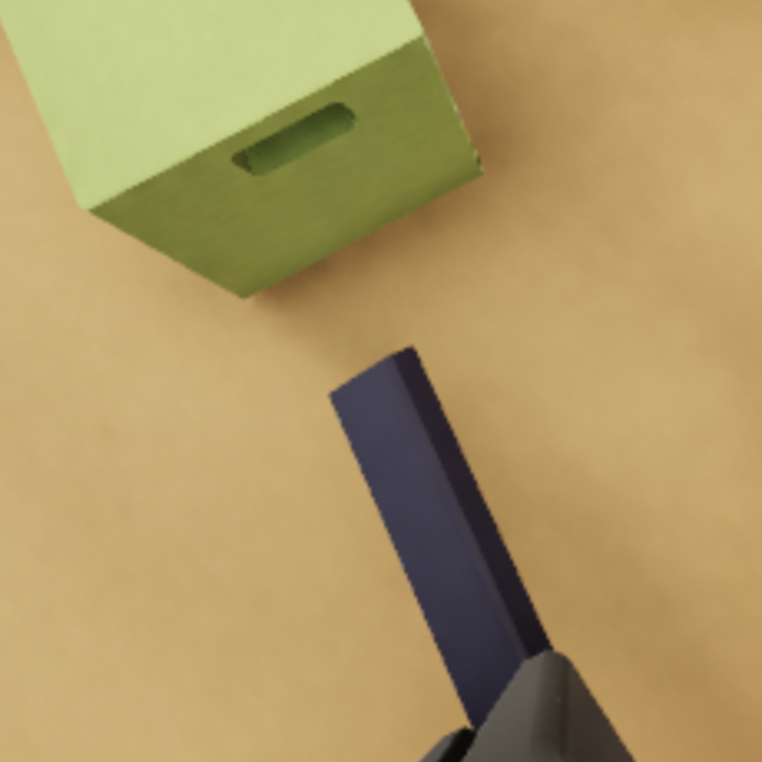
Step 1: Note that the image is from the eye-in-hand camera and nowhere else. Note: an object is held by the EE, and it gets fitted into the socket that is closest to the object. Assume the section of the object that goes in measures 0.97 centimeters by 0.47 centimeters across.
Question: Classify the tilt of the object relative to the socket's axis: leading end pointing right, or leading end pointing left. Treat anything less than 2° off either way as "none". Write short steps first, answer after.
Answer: Leading end at (369, 367)
30 mm back along its center line: (500, 657)
If it were straight, that would be at (506, 654)
The difference has a component of 6.6 px left
At about 10.93 px/mm, that's 6.6 / 10.93 = 0.6 mm
Its back end leans asin(0.6 / 30) = 1° that way, so its leading end points right
Answer: none
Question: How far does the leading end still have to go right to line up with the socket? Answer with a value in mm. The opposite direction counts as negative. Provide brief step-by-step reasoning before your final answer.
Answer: Leading end at (369, 367), socket at (297, 140)
Gap along the axis ≈ 26.2 mm
Pushed straight in, it lands at (263, 144)
Its miss has a component of 33.1 px left
Scale that way ≈ 9.53 px/mm
Offset = 33.1 / 9.53 = 3.5 mm
Answer: 3.5
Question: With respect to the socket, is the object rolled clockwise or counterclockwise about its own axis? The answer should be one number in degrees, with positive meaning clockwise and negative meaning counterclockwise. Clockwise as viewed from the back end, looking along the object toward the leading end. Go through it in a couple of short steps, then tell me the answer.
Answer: Across its leading end, its midline runs from (337, 388) to (402, 344)
Matched to the socket, that would run from (326, 388) to (412, 345)
So it's rolled about 29° counterclockwise
Answer: -29
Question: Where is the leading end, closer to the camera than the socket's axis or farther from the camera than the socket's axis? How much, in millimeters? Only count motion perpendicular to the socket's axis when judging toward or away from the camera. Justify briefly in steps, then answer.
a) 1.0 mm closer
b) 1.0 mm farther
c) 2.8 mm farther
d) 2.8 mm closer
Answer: Leading end at (369, 367), socket at (297, 140)
Gap along the axis ≈ 26.2 mm
Pushed straight in, it lands at (263, 144)
Its miss has a component of 10.4 px closer to the camera
Scale that way ≈ 3.71 px/mm
Offset = 10.4 / 3.71 = 2.8 mm
Answer: d
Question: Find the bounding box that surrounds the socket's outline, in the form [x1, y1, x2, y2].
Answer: [230, 102, 361, 175]
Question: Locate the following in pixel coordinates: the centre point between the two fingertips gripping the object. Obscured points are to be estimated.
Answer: (536, 747)
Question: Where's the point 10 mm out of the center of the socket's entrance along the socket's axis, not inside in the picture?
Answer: (336, 220)
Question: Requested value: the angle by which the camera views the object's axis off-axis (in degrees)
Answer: 78
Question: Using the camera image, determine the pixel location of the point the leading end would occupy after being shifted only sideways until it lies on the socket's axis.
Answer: (403, 356)
